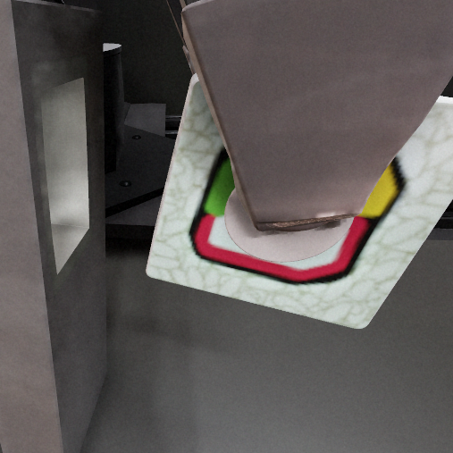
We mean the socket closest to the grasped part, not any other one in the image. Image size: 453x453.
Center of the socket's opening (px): [70, 176]
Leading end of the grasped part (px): [168, 172]
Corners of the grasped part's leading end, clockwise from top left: [192, 70], [193, 75], [144, 276], [154, 230]
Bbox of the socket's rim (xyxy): [38, 76, 89, 276]
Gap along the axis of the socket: 20 mm
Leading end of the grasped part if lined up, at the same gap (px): [167, 182]
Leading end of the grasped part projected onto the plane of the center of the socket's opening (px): [71, 167]
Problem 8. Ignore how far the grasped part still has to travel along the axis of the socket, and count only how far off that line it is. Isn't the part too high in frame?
Yes
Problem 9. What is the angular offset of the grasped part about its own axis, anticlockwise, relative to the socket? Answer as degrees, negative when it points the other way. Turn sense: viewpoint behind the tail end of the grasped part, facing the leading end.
-3
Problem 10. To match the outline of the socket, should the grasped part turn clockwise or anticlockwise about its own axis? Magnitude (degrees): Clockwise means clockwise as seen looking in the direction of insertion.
Anticlockwise, 3°
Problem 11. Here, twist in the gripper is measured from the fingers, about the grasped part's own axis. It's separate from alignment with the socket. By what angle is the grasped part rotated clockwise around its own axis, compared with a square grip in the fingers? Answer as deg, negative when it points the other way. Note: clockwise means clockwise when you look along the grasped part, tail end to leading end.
-3
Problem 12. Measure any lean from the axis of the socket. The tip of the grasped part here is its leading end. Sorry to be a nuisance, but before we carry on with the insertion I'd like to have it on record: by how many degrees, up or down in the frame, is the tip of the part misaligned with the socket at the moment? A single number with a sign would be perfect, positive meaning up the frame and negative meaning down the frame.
+7°
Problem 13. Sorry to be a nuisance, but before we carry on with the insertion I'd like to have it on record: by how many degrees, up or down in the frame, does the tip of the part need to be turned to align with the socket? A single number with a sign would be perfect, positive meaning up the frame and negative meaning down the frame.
-7°
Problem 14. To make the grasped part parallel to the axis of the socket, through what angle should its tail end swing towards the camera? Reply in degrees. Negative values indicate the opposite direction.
6
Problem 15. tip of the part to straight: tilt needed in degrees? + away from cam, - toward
+6°
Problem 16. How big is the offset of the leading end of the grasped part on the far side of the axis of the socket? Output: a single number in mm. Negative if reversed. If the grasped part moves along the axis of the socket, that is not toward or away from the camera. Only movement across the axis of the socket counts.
1
